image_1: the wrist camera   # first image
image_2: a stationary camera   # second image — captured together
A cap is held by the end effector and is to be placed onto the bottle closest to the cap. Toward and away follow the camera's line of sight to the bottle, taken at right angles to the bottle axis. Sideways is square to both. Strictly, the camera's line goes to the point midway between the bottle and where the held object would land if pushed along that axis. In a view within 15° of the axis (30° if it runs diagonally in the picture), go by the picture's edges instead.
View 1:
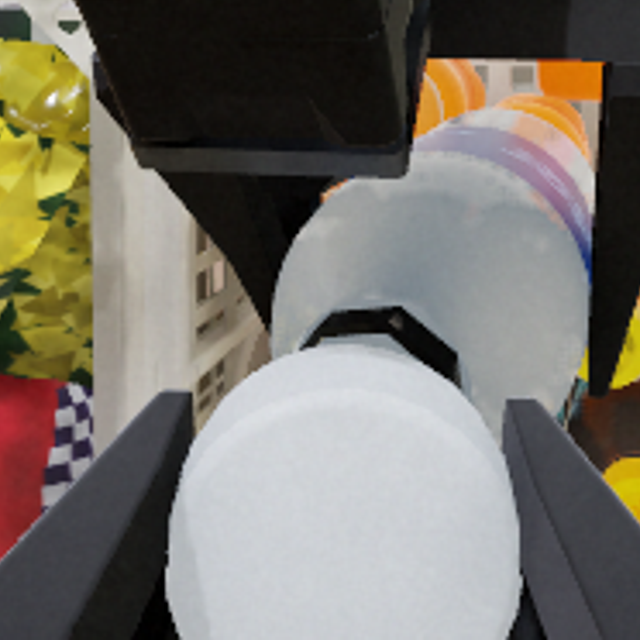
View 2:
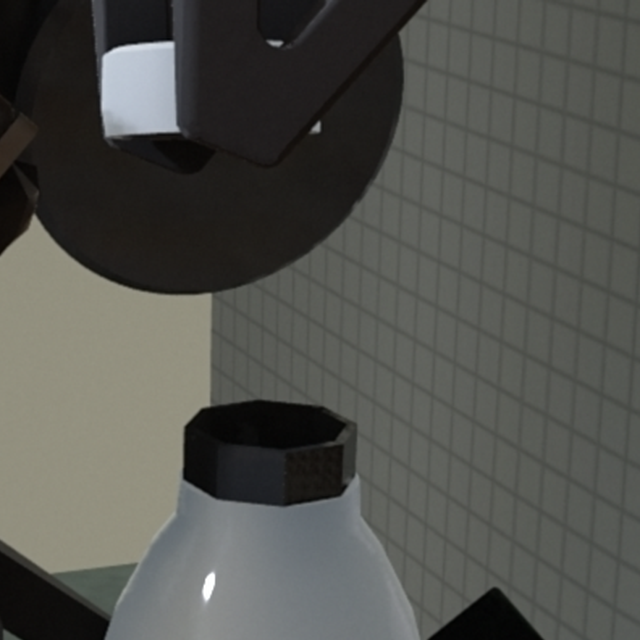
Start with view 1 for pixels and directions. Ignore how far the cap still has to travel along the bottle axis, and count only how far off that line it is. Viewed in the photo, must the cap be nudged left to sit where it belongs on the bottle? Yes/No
Yes
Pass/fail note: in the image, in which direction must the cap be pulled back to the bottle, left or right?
Left
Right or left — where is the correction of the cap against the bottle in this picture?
Left
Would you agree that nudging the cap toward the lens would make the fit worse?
Yes
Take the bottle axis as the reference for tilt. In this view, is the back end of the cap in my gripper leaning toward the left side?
No
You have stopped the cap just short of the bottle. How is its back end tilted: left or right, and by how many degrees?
Right, 12°
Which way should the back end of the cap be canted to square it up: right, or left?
It should be canted left.
